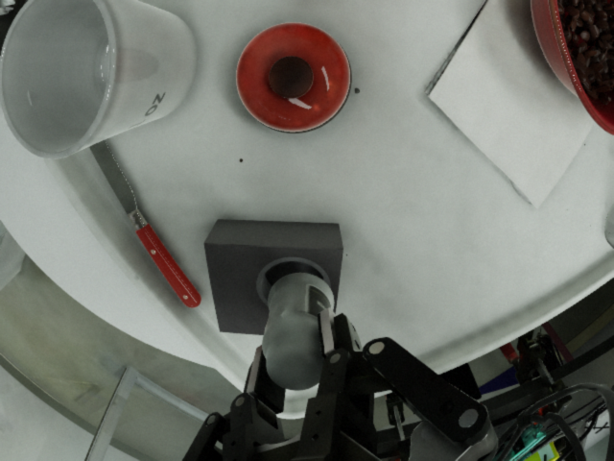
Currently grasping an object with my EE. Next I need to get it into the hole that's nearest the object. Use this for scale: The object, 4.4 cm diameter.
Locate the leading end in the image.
[301, 301]

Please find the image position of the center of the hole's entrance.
[293, 288]

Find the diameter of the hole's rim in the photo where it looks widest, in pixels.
65 px

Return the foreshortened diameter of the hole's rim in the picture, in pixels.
50 px

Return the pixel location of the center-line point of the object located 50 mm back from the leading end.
[297, 347]

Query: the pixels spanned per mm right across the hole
1.4

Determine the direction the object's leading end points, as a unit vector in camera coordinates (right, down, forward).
[0.02, -0.27, 0.96]

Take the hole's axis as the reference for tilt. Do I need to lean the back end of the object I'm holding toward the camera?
No.

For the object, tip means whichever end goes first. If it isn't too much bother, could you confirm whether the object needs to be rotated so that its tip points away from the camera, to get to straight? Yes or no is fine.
No

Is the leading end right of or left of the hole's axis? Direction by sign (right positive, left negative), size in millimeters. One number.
5.7

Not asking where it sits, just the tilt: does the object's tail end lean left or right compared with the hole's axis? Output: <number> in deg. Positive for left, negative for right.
1

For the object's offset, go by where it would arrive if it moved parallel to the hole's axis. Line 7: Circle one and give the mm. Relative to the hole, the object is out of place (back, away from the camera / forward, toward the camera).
Back, away from the camera, 2.1 mm

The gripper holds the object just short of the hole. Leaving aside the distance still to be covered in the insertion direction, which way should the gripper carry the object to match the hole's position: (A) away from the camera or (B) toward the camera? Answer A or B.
B
